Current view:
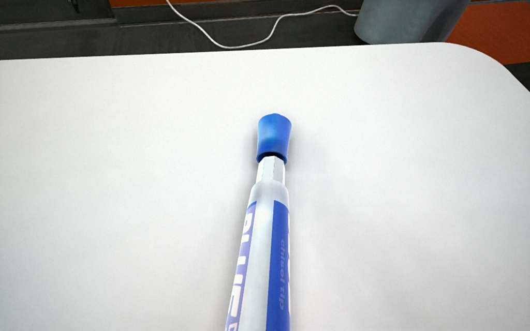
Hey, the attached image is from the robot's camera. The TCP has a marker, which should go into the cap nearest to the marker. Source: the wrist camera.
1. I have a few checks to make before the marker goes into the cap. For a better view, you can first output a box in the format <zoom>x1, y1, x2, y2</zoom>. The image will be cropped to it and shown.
<zoom>210, 110, 340, 240</zoom>
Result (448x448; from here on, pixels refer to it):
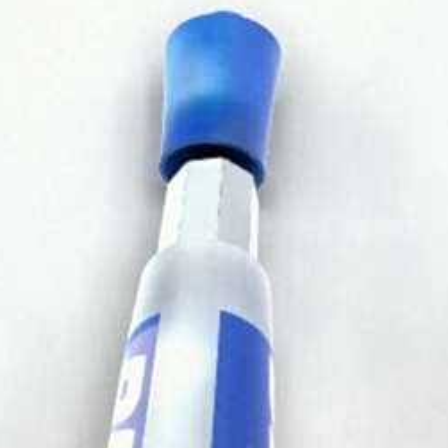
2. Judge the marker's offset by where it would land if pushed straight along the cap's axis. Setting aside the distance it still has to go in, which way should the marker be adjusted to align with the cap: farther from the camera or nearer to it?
Farther
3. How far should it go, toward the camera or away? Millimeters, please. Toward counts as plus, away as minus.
-2.8 mm
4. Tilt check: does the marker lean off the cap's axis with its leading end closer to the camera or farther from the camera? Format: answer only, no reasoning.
Farther
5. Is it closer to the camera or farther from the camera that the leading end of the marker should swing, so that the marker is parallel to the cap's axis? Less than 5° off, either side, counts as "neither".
Closer
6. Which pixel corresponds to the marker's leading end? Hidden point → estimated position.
(213, 194)
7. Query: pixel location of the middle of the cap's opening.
(211, 172)
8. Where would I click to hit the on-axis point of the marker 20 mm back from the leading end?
(204, 293)
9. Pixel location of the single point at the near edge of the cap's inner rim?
(214, 143)
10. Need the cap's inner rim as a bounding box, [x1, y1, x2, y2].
[164, 143, 259, 198]
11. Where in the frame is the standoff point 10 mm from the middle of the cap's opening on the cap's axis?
(206, 230)
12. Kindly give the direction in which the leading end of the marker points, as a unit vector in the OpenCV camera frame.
[0.08, -0.61, 0.79]
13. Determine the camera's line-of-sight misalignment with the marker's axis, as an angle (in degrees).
38
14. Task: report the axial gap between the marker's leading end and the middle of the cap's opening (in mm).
5.7
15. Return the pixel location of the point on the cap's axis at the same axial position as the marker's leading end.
(208, 204)
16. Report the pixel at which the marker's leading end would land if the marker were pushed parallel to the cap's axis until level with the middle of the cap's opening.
(216, 161)
